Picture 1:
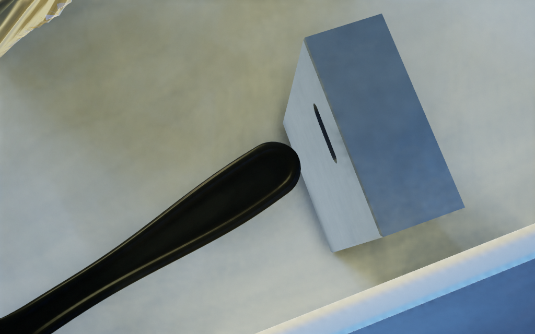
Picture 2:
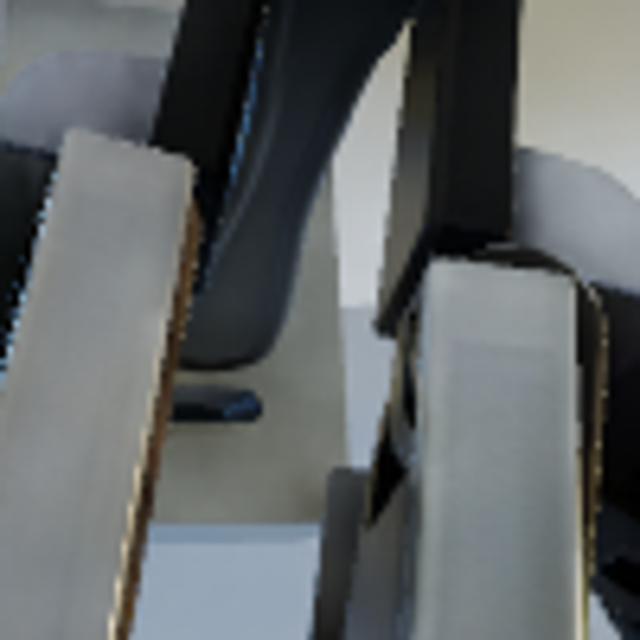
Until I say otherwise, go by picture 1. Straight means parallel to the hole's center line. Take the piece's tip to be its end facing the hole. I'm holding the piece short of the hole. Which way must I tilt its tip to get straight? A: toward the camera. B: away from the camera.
B

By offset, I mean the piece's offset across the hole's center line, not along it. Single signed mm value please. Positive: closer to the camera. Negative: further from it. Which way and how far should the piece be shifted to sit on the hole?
3.4

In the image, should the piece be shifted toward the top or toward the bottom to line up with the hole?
Toward the top

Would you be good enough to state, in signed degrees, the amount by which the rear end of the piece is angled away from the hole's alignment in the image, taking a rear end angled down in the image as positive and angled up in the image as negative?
+15°

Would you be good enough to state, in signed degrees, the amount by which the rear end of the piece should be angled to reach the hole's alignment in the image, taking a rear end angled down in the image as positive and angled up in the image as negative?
-15°
